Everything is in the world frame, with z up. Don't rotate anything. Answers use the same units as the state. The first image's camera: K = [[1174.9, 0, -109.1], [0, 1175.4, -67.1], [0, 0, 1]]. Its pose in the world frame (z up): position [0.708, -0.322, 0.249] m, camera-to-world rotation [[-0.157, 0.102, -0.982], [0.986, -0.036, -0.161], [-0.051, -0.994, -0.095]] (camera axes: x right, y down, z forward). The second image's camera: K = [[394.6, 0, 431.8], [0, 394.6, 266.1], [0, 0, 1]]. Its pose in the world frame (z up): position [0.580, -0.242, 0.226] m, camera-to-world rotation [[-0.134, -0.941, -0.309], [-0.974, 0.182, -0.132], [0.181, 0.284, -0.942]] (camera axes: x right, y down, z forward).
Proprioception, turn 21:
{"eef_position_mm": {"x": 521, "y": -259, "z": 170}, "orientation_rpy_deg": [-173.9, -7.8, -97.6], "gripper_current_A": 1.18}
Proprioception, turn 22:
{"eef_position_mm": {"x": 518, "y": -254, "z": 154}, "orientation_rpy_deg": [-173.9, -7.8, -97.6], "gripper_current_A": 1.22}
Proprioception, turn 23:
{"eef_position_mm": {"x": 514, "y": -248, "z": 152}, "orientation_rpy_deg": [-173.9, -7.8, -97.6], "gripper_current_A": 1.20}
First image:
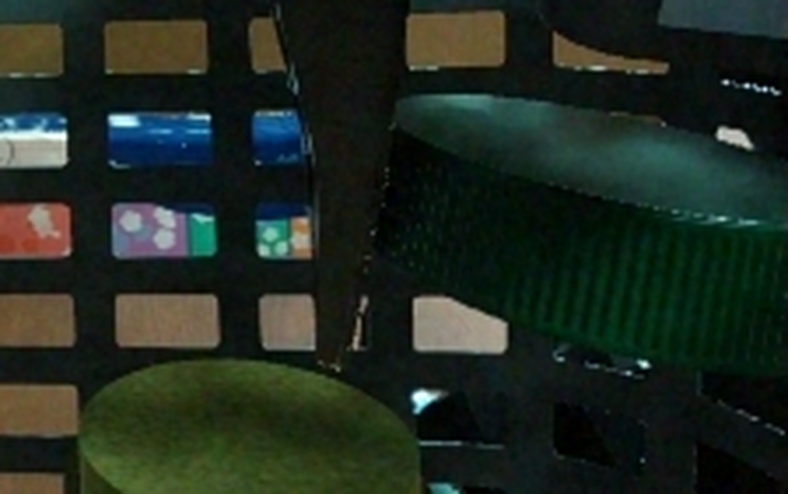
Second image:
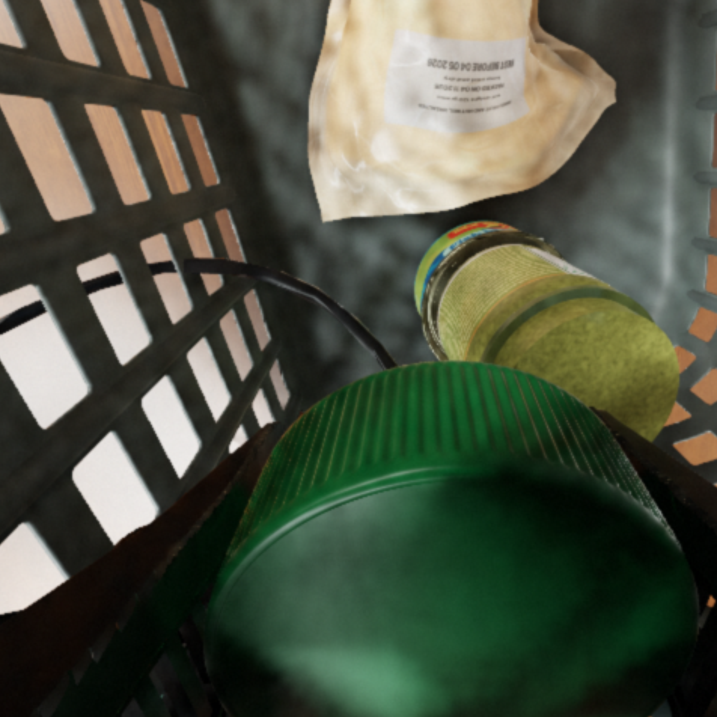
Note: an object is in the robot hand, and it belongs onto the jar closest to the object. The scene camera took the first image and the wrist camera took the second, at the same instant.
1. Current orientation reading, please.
[-173.9, -7.8, -97.6]
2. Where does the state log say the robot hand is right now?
{"x": 514, "y": -248, "z": 152}
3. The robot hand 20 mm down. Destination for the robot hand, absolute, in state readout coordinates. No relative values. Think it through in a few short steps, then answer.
Now at {"x": 514, "y": -248, "z": 152}
Move by {"x": 0, "y": 0, "z": -20}
x: 514 + 0 = 514
y: -248 + 0 = -248
z: 152 - 20 = 132
Answer: {"x": 514, "y": -248, "z": 132}
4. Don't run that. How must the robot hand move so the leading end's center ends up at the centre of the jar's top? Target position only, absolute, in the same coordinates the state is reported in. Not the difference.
{"x": 498, "y": -299, "z": 115}
